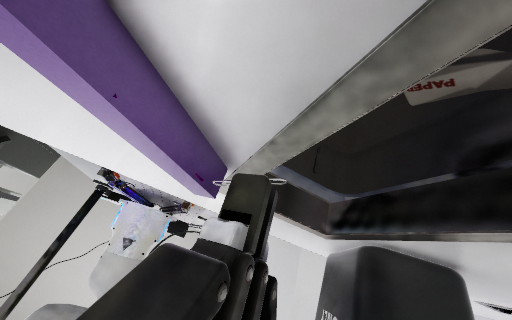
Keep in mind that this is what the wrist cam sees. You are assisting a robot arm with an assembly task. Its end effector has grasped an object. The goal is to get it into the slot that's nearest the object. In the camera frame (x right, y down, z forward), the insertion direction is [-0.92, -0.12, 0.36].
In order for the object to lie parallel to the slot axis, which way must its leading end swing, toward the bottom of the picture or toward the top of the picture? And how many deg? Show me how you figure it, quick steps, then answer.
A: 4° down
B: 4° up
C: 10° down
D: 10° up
Leading end at (213, 183)
30 mm back along its center line: (258, 182)
If it were straight, that would be at (257, 191)
The difference has a component of 9.2 px toward the top of the picture
At about 1.76 px/mm, that's 9.2 / 1.76 = 5.2 mm
Its back end leans asin(5.2 / 30) = 10° that way, so its leading end points toward the bottom of the picture
So: D
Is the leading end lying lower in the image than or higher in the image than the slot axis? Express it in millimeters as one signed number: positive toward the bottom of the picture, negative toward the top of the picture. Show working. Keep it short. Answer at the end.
Leading end at (213, 183), slot at (199, 177)
Gap along the axis ≈ 11.2 mm
Pushed straight in, it lands at (198, 180)
Its miss has a component of 3.1 px toward the bottom of the picture
Scale that way ≈ 1.55 px/mm
Offset = 3.1 / 1.55 = 2.0 mm
So: 2.0
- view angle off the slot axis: 53°
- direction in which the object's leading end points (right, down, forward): [-0.93, 0.06, 0.35]
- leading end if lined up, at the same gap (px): (214, 180)
